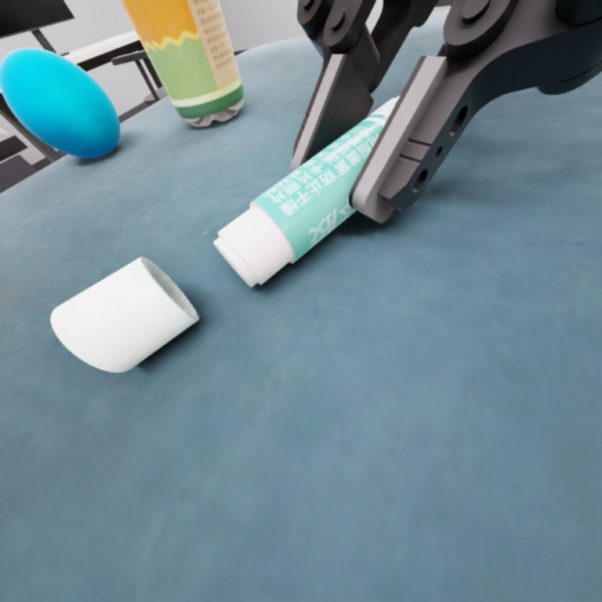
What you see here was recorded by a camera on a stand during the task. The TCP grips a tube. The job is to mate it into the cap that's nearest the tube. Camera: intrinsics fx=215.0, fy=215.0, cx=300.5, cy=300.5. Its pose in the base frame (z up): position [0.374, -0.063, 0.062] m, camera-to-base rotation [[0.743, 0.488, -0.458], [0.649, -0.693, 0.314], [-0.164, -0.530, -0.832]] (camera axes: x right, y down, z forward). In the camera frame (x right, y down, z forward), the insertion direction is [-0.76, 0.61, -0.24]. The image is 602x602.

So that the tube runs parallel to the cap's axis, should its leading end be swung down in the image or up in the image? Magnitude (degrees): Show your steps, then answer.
Leading end at (232, 265)
50 mm back along its center line: (339, 182)
If it were straight, that would be at (340, 192)
The difference has a component of 9.0 px up in the image
At about 2.81 px/mm, that's 9.0 / 2.81 = 3.2 mm
Its tail end leans asin(3.2 / 50) = 4° that way, so its leading end points down in the image
Final answer: Up, 4 degrees

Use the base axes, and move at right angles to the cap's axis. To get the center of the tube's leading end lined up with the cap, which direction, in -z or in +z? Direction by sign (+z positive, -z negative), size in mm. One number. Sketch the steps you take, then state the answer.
Move down in the image ≈ -4.2 mm, along [0.63, -0.10, -0.77]
Move away from the camera ≈ 4.6 mm, along [-0.76, 0.12, -0.63]
z: -4.2 × -0.77 + 4.6 × -0.63 = 0.3 mm
Final answer: 0.3

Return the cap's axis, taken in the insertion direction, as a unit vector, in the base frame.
[-0.16, -0.99, 0.00]

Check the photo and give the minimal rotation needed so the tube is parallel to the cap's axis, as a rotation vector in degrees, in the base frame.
[-4, 1, -1]

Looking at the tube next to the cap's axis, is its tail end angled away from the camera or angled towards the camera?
Towards

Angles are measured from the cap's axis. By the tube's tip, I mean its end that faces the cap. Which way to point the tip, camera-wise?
Toward the camera.

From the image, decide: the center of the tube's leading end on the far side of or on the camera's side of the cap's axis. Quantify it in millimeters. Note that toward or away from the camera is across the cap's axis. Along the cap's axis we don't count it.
Camera's side, 4.6 mm

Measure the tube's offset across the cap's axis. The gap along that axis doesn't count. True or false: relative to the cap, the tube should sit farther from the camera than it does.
True

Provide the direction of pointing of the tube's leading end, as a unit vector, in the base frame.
[-0.15, -0.99, -0.07]

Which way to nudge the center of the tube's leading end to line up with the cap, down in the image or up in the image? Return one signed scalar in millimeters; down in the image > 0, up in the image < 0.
-4.2

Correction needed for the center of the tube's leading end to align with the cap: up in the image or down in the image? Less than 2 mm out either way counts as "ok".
Up
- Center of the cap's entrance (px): (172, 289)
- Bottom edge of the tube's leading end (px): (251, 287)
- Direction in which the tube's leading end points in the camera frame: [-0.74, 0.65, -0.18]
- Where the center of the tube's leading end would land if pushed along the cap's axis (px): (180, 301)
